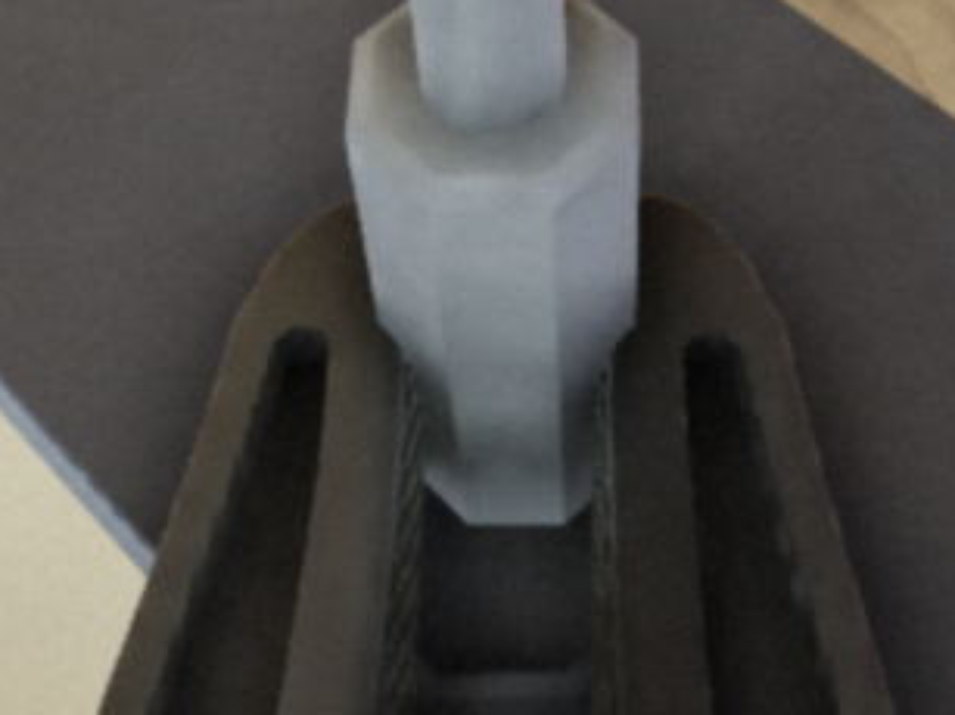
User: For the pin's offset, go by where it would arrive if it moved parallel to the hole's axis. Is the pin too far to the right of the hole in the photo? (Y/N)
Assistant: Y
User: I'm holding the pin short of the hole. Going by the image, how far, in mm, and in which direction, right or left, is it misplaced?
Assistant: 2.4 mm, right
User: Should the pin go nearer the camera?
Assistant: Yes
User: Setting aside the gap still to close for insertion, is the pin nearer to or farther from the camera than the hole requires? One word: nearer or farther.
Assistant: farther
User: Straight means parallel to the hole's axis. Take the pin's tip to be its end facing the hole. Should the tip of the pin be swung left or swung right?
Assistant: It should be swung right.
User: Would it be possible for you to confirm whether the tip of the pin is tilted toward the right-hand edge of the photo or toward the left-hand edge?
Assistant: It is tilted toward the left-hand edge.
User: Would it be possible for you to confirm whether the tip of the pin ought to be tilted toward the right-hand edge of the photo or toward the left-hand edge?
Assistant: It ought to be tilted toward the right-hand edge.
